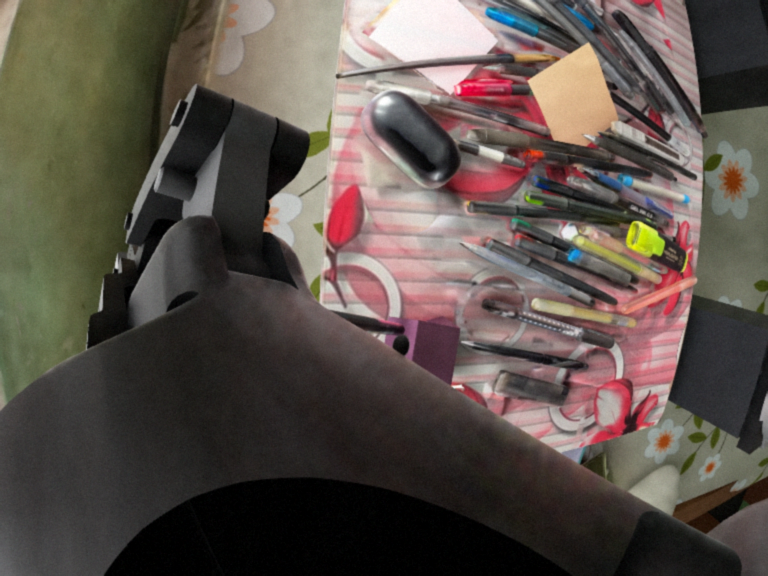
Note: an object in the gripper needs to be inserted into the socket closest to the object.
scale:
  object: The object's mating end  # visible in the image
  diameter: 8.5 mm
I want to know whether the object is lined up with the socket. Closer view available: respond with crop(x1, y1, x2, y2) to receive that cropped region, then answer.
crop(320, 270, 420, 370)
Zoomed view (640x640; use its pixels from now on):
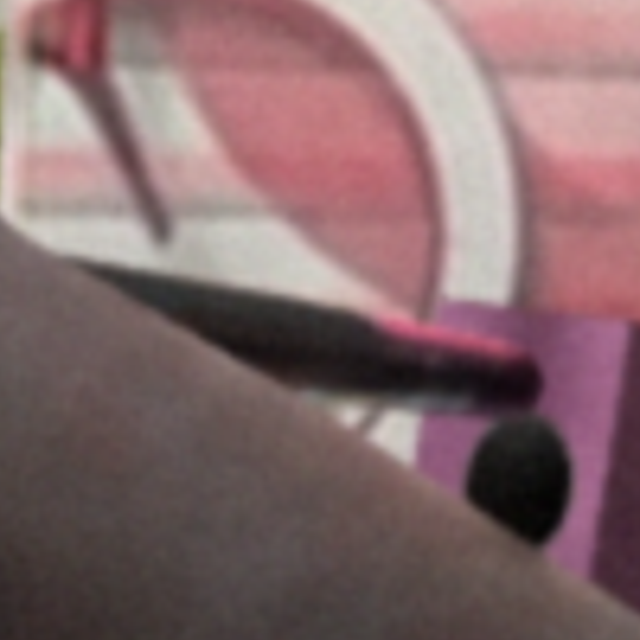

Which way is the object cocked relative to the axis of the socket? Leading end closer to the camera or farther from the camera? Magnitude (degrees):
Closer, 3 degrees

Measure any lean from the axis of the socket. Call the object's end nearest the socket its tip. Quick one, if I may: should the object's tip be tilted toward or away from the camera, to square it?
Away

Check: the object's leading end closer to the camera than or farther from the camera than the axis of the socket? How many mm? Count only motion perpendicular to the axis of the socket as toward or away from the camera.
Farther, 0.6 mm

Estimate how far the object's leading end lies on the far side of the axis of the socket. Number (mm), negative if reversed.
0.6
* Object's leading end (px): (523, 385)
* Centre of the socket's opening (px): (517, 486)
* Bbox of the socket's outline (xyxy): [467, 416, 569, 555]
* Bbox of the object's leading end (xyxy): [497, 348, 550, 422]
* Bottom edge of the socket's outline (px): (507, 555)
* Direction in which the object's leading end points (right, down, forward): [0.74, 0.19, 0.64]
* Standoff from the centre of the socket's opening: 0.5 mm
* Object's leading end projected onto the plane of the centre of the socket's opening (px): (527, 386)
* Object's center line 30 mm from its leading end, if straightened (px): (289, 345)
